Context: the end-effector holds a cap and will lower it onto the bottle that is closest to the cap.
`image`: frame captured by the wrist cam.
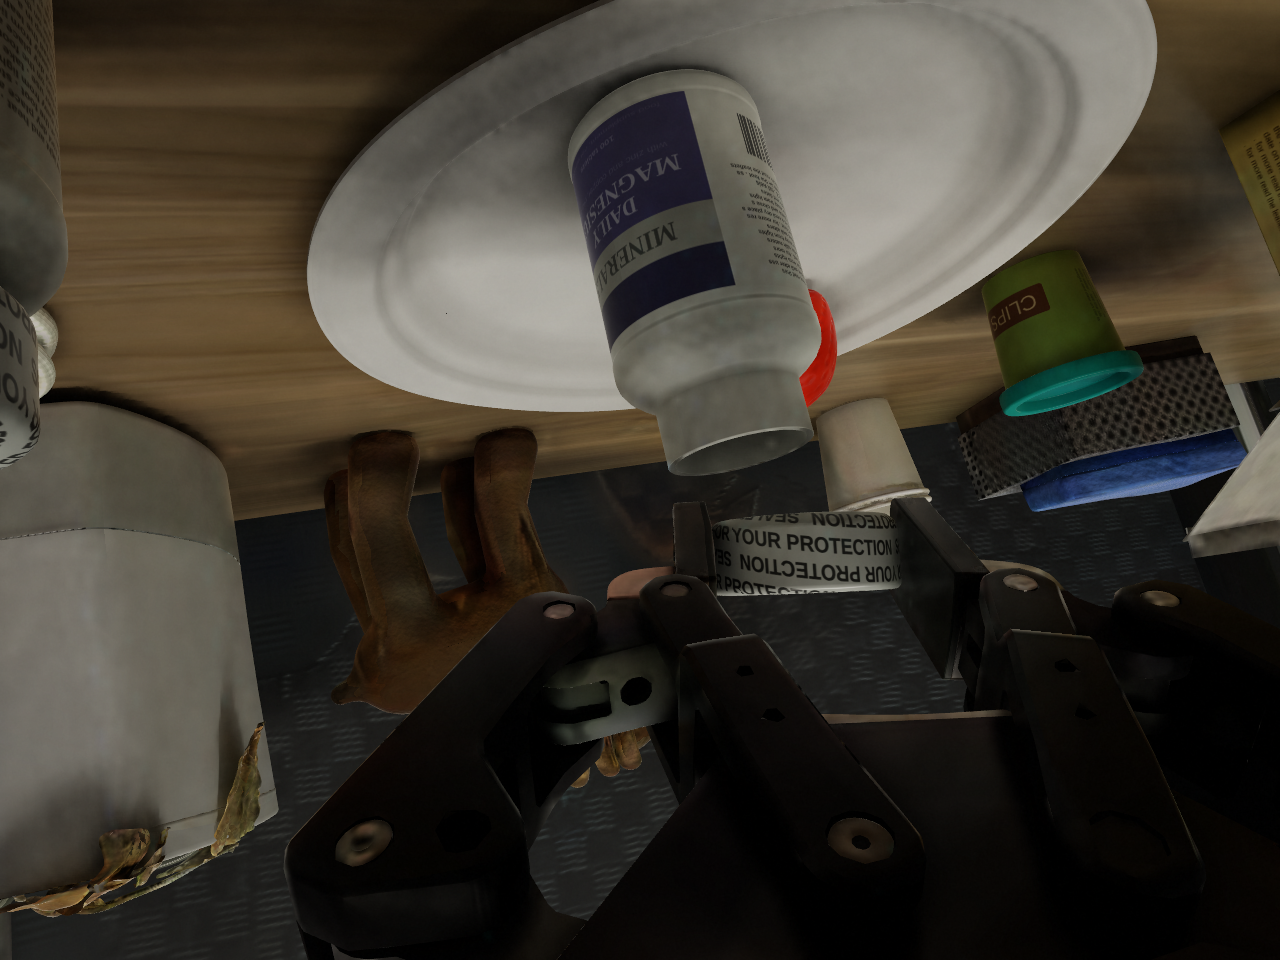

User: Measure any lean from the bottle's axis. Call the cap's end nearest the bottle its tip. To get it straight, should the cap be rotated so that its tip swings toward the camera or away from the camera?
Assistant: Away from the camera
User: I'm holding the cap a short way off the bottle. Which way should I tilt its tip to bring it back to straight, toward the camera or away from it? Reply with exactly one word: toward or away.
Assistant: away
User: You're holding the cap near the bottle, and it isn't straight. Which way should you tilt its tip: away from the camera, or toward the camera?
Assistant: away
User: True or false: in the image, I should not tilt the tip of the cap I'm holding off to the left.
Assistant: False
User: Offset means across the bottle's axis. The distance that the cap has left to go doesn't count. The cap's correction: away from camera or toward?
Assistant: Toward the camera.
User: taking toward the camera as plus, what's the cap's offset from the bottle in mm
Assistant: -3 mm
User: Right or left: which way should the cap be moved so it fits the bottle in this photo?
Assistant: left
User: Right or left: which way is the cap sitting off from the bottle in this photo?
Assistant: right
